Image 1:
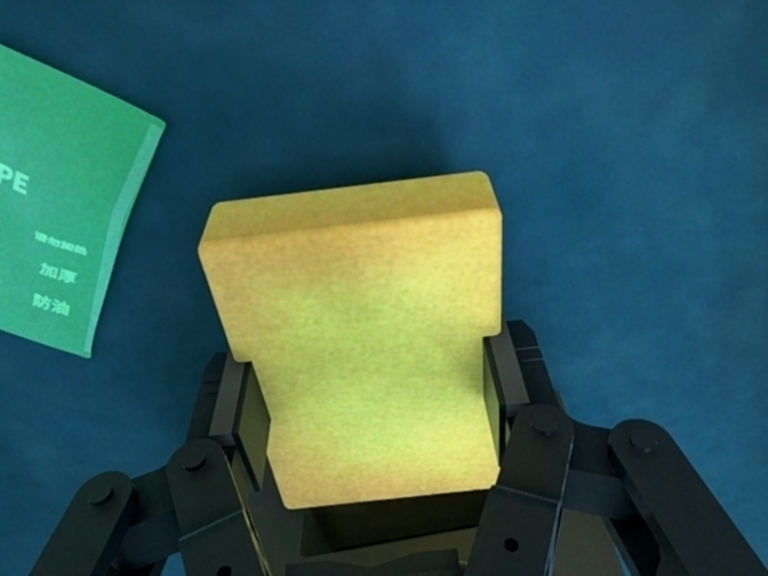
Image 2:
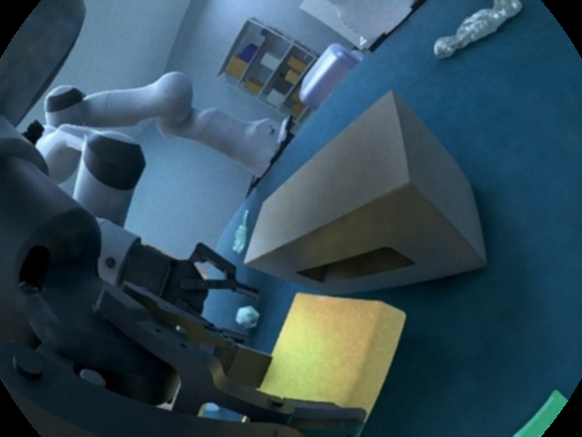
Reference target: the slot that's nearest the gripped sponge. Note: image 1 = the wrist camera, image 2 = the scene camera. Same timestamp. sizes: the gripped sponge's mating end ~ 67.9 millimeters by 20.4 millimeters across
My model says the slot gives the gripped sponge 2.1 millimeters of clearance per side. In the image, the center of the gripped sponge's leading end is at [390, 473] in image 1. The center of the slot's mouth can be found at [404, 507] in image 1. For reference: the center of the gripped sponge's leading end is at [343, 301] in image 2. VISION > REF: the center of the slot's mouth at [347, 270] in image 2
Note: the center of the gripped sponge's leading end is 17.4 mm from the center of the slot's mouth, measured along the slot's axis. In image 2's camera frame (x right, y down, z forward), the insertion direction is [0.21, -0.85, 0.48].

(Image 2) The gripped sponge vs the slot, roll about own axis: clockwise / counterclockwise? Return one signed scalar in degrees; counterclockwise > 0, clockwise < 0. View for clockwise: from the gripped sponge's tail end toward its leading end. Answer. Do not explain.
0.4

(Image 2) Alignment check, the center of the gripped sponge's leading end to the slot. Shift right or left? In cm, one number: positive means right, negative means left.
0.0

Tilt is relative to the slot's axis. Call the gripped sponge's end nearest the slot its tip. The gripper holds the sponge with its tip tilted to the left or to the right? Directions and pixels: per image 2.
The tip is tilted to the right.

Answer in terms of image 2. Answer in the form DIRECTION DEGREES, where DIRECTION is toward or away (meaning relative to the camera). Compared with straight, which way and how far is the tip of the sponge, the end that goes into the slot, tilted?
toward 2.6

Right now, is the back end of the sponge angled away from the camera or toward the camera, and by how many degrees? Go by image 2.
Away from the camera, 2.6 degrees
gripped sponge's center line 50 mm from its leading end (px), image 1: [369, 363]
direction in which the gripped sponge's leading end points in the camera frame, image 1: [0.12, 0.78, 0.61]
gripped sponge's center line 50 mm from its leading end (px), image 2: [309, 391]
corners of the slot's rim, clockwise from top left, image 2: [293, 272], [387, 245], [417, 263], [323, 283]
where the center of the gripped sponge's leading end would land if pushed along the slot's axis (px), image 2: [347, 270]
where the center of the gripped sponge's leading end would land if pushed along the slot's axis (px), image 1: [403, 507]

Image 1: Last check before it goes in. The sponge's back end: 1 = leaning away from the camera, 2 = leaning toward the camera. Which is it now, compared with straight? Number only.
2

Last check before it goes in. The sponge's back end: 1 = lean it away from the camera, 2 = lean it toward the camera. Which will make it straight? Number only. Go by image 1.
1

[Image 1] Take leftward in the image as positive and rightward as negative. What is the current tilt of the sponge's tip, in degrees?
6.4°

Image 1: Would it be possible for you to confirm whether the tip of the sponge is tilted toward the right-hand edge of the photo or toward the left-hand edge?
It is tilted toward the left-hand edge.
